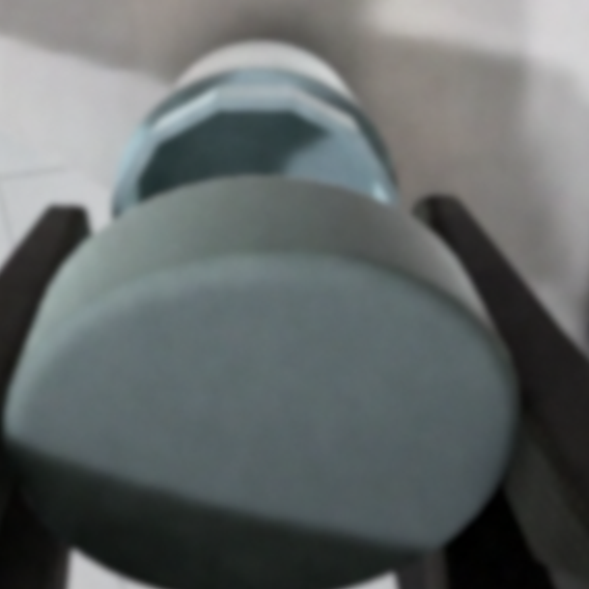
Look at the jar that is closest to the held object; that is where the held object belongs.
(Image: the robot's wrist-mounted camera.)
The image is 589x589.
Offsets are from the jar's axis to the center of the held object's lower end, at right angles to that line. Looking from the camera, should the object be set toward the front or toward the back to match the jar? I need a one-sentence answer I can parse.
It should be set toward the front.
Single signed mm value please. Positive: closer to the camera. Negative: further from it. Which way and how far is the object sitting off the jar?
-5.5
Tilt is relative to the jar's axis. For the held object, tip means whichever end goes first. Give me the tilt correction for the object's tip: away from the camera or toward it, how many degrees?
Away from the camera, 11°
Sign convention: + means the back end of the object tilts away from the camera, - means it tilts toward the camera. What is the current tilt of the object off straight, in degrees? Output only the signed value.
+11
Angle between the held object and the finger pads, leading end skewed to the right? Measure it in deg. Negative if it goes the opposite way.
-1
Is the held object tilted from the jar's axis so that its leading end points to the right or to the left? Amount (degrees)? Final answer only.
Left, 3 degrees
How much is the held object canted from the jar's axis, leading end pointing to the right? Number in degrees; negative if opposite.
-3
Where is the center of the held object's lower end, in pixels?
[258, 359]
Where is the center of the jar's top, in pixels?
[253, 236]
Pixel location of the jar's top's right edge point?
[400, 235]
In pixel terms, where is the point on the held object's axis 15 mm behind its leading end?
[265, 462]
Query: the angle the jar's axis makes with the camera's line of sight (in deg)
18 degrees
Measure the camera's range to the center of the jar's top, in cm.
10.4 cm
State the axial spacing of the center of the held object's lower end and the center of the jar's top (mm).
24.2 mm
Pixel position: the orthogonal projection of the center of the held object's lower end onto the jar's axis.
[249, 309]
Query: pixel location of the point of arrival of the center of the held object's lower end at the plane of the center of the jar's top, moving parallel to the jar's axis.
[260, 277]
